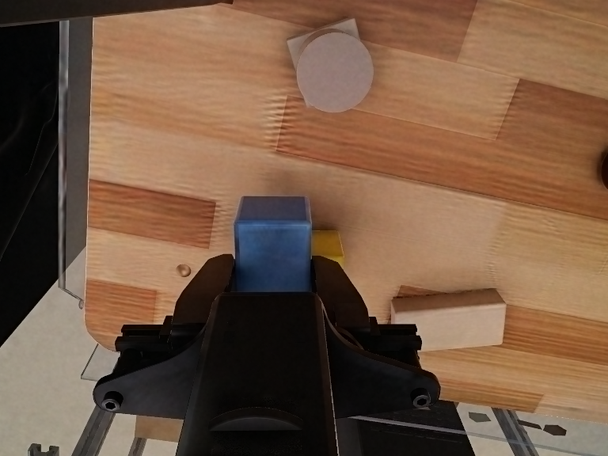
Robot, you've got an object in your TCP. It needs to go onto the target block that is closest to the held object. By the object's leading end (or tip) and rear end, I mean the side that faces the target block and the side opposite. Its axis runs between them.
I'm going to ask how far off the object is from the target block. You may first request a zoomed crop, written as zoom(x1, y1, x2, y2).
zoom(190, 110, 440, 360)
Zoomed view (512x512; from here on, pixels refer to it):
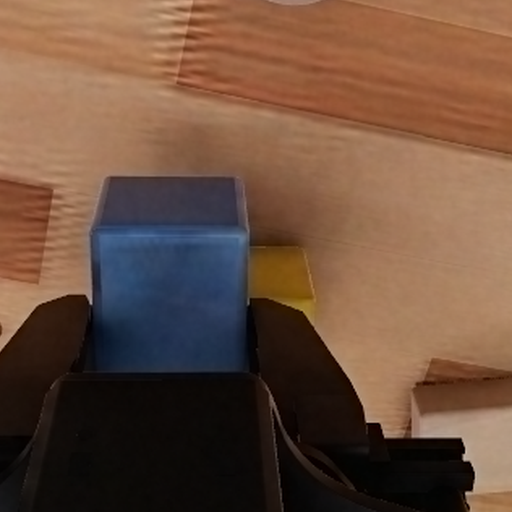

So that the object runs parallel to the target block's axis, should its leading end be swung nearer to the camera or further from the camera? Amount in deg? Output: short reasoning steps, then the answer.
Leading end at [173, 302]
20 mm back along its center line: [171, 349]
If it were straight, that would be at [170, 350]
The difference has a component of 0.5 px nearer to the camera
At about 4.24 px/mm, that's 0.5 / 4.24 = 0.1 mm
Its rear end leans asin(0.1 / 20) = 0° that way
Final answer: 0°

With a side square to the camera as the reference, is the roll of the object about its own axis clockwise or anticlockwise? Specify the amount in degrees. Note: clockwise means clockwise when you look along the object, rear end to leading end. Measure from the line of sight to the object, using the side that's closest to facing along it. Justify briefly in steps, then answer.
Across its leading end, its midline runs from [106, 302] to [239, 302]
Square to the camera, that would run from [106, 299] to [239, 305]
So it's rolled about 3° anticlockwise
Final answer: 3° anticlockwise

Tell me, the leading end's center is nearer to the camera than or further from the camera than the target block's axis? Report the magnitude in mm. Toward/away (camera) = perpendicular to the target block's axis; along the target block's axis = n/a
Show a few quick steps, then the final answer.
Leading end at [173, 302], target block at [251, 353]
Gap along the axis ≈ 12.1 mm
Pushed straight on, it lands at [175, 277]
Its miss has a component of 77.9 px nearer to the camera
Scale that way ≈ 3.68 px/mm
Offset = 77.9 / 3.68 = 21.2 mm
Final answer: 21.2 mm nearer

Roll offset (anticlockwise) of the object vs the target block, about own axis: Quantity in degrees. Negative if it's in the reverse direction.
0

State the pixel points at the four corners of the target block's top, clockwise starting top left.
[191, 297], [315, 298], [308, 407], [190, 406]

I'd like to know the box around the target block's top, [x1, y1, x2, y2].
[190, 297, 315, 407]

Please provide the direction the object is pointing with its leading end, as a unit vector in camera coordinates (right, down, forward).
[-0.03, -0.42, 0.91]

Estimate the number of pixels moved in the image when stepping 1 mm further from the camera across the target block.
3.5

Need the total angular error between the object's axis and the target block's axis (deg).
1
